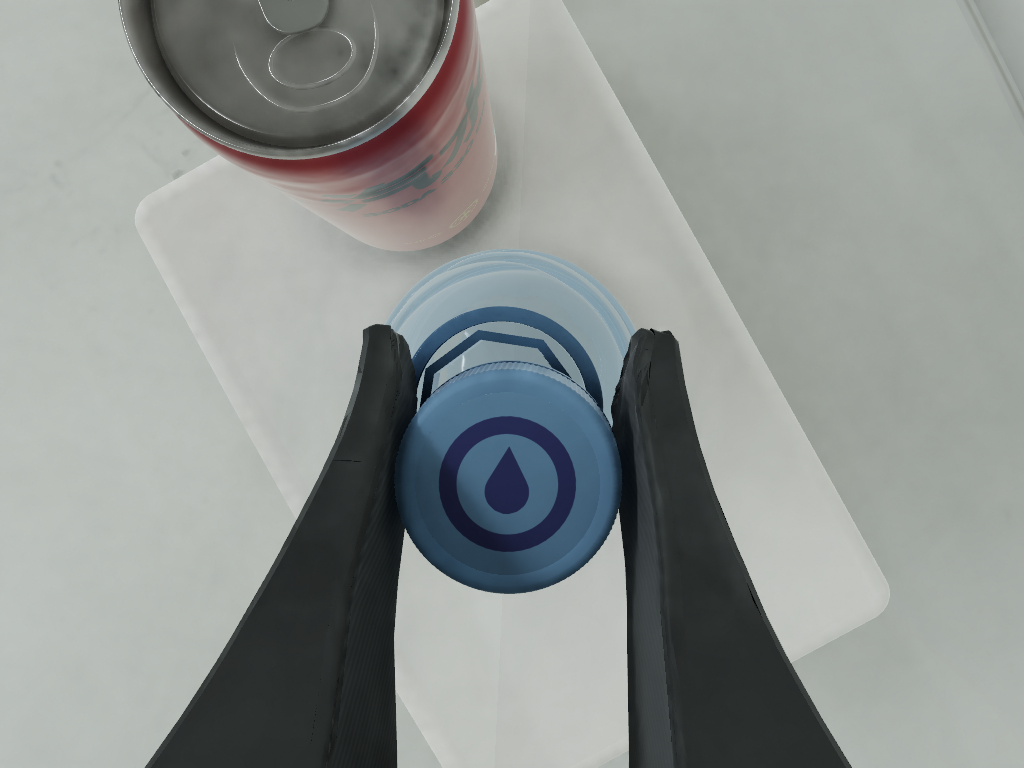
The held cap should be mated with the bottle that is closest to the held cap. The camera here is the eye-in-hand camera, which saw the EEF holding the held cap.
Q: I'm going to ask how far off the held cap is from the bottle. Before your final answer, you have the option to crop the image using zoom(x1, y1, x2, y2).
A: zoom(290, 290, 730, 730)
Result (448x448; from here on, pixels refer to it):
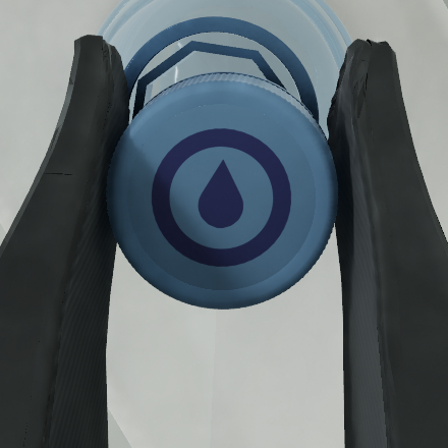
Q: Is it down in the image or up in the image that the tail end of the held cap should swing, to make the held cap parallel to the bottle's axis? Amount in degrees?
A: 3 deg up
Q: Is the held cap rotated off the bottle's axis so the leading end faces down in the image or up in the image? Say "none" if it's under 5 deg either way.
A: none
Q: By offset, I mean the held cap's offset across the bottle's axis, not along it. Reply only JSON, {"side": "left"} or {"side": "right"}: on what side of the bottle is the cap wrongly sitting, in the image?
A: {"side": "right"}
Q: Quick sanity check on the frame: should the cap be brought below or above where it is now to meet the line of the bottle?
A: Above
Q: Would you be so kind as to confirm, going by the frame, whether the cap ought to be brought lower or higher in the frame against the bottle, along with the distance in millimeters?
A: Higher, 7.6 mm
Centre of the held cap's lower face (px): [225, 180]
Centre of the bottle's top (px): [212, 125]
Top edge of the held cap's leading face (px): [224, 71]
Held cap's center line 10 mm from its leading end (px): [222, 193]
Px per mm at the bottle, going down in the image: 6.8
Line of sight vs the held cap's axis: 10 deg
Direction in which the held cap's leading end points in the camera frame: [0.04, -0.09, 1.00]
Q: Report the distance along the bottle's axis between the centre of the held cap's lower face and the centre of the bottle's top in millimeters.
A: Unclear when looking along the axis: roughly 0 to 9 mm. A look from the side would help.
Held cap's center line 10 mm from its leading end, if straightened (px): [223, 189]
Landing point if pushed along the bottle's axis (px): [225, 177]
